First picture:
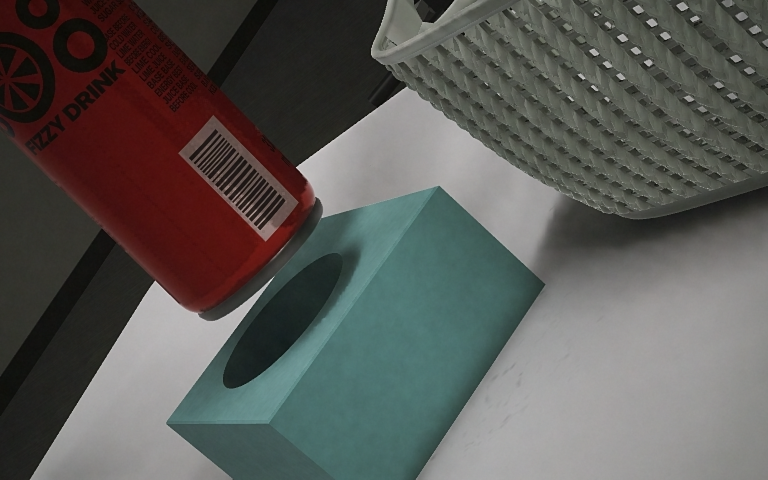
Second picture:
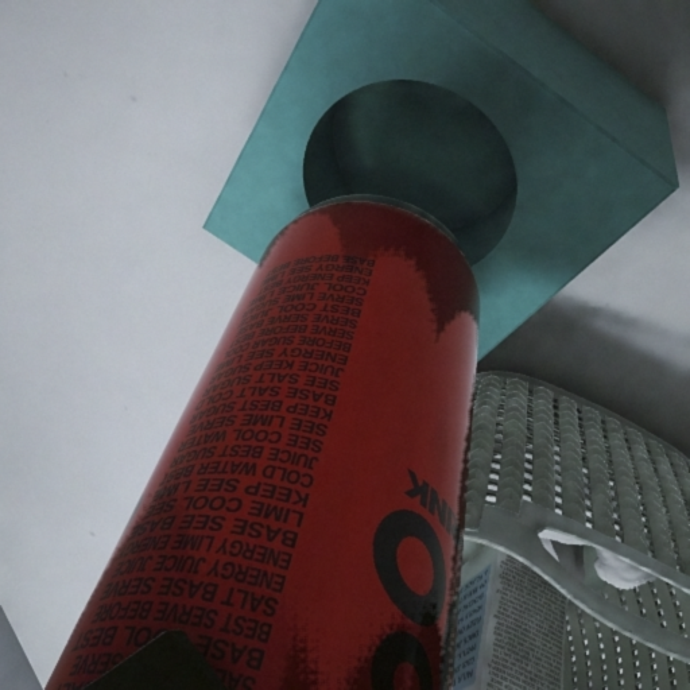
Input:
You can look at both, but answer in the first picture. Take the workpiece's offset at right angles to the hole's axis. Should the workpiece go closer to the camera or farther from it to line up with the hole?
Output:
Farther

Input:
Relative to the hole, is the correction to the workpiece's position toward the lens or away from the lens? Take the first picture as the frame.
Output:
Away from the lens

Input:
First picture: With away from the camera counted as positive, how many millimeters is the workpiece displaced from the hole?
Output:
-14.1 mm

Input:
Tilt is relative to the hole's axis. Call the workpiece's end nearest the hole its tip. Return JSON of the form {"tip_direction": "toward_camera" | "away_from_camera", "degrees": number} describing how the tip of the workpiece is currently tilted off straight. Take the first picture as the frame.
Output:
{"tip_direction": "toward_camera", "degrees": 3}

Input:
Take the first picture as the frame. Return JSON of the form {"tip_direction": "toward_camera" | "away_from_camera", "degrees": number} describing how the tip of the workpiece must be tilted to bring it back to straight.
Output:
{"tip_direction": "away_from_camera", "degrees": 3}

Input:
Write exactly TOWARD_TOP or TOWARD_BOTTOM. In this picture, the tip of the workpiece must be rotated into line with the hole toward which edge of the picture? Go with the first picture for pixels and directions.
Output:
TOWARD_TOP

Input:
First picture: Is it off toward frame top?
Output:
Yes

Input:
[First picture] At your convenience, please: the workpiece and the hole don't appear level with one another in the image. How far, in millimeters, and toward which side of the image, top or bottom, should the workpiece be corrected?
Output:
Toward the bottom, 10.2 mm
